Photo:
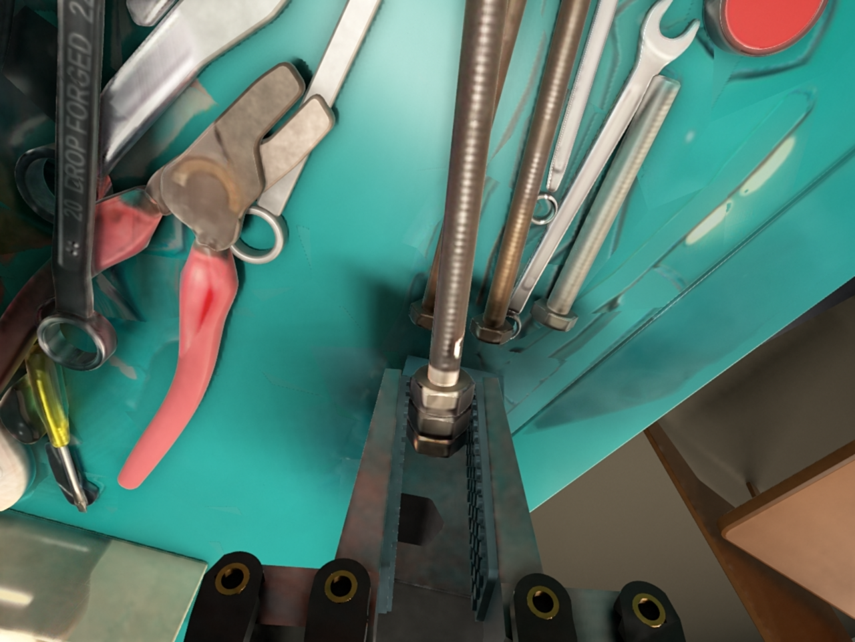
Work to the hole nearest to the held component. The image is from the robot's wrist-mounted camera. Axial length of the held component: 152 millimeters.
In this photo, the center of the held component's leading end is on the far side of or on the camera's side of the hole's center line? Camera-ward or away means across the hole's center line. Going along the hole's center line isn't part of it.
Far side
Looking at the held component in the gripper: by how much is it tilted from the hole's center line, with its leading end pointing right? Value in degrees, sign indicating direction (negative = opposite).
5.6
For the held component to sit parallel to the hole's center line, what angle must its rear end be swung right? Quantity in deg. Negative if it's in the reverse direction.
5.6
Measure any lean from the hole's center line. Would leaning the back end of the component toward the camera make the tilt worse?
No
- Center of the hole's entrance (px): (412, 518)
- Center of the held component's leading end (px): (435, 440)
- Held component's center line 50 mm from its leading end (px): (453, 291)
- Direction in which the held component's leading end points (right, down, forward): [-0.09, 0.89, 0.44]
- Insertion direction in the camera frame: [-0.17, 0.85, 0.50]
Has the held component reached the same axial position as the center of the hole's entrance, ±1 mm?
No
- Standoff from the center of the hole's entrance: 24.3 mm
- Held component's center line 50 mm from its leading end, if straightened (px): (470, 299)
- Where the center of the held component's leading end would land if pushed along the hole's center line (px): (422, 493)
